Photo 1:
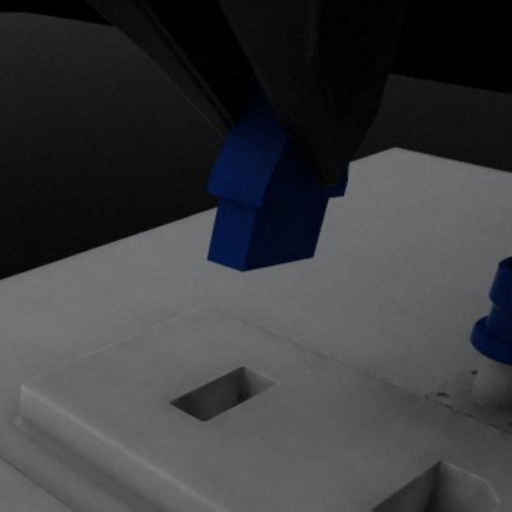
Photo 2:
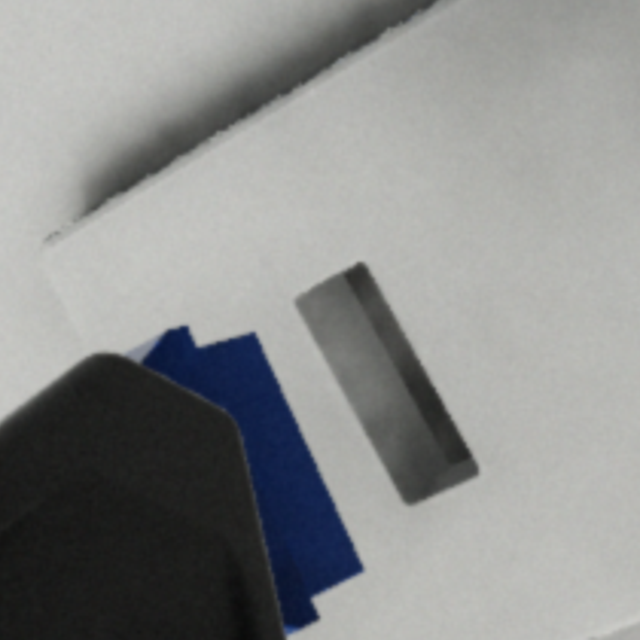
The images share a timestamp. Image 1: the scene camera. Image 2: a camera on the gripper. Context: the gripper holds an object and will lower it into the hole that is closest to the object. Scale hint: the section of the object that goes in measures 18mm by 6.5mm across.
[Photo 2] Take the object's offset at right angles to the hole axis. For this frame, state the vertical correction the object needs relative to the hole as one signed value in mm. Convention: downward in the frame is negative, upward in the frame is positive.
-1.5 mm
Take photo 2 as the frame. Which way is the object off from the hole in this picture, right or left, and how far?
Right, 1.7 mm
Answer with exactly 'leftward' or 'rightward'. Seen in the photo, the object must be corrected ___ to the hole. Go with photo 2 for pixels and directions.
leftward
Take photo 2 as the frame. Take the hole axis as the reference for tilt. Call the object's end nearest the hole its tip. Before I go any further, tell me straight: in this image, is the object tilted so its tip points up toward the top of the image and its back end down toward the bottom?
No
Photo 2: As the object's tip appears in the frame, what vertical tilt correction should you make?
Tip tilted up
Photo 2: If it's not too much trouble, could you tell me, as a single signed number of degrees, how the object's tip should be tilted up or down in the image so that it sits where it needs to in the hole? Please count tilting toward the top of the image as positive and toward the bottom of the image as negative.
+6°
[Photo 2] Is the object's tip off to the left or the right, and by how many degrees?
The right, 6°
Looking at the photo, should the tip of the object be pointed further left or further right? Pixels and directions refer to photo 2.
It should be pointed further left.
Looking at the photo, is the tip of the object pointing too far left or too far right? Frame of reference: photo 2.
It's pointing too far right.
